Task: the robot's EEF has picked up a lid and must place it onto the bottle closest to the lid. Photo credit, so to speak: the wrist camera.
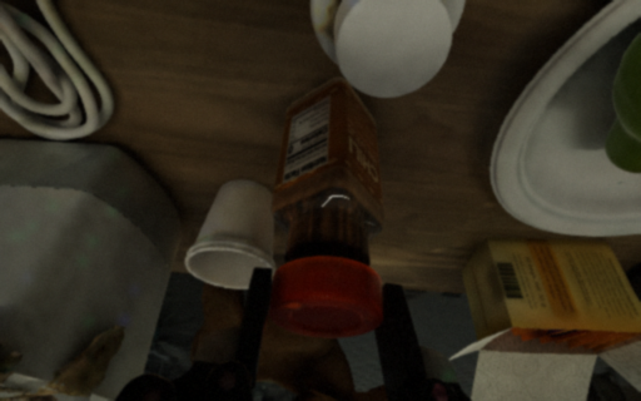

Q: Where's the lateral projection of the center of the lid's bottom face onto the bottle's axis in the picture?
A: (326, 285)

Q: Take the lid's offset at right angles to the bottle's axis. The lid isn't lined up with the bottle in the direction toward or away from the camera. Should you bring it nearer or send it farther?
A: Farther

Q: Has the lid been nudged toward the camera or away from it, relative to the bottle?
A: Toward it

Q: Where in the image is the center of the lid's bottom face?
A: (326, 283)

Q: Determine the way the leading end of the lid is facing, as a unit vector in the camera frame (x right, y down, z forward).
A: [0.04, -0.77, 0.63]

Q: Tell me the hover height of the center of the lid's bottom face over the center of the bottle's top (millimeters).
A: 10.3 mm

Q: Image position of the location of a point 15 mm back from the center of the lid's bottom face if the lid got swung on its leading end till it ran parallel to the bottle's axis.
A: (325, 319)

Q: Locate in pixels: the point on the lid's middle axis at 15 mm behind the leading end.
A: (325, 319)

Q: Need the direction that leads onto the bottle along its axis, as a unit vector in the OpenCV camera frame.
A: [0.04, -0.78, 0.63]

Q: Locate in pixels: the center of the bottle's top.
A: (327, 262)

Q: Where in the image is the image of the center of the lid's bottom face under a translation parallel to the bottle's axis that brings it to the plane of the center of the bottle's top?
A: (327, 260)
